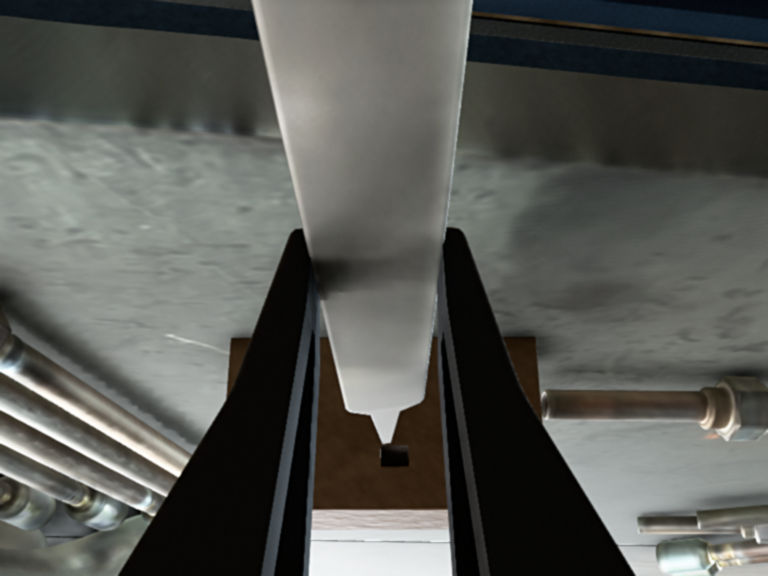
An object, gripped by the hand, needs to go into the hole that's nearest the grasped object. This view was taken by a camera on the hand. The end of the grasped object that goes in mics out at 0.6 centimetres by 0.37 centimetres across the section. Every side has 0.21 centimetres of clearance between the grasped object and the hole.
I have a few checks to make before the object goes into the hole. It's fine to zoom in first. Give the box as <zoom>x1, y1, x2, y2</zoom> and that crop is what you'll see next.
<zoom>300, 400, 430, 530</zoom>
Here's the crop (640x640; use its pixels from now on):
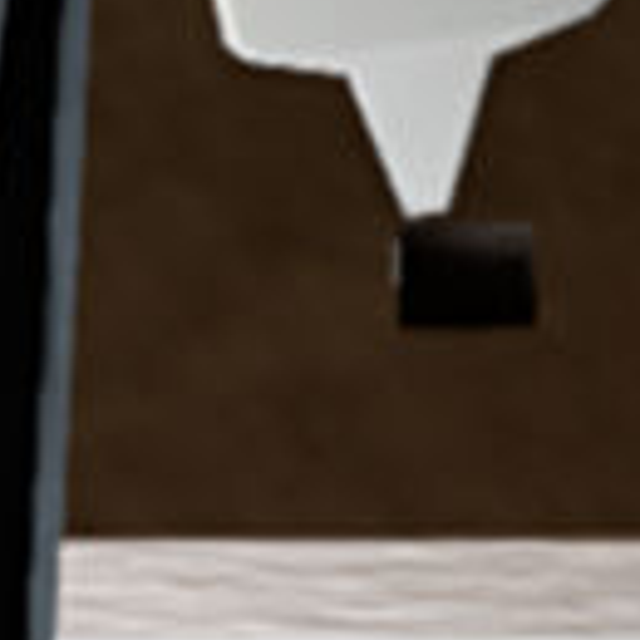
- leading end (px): (424, 197)
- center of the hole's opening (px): (466, 274)
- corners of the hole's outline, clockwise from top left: (397, 223), (534, 222), (536, 327), (398, 327)
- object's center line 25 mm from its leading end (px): (419, 119)
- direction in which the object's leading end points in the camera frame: [0.01, 0.35, 0.94]
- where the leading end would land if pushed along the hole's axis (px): (423, 339)
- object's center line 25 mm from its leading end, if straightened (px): (425, 83)
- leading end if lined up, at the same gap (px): (473, 125)

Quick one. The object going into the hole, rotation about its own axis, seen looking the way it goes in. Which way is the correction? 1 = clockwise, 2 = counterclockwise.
1

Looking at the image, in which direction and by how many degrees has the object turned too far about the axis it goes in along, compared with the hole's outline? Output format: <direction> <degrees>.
counterclockwise 7

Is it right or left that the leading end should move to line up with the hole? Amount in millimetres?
right, 3 mm

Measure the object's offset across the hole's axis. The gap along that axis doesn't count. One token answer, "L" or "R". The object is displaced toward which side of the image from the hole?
L

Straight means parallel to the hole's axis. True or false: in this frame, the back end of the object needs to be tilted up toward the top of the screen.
True

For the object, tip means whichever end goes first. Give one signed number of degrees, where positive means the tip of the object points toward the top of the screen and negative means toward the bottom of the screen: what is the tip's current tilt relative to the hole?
5

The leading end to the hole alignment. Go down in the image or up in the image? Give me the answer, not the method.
up

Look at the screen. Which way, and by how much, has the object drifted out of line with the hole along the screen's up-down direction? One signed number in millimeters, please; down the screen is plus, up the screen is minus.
+5 mm
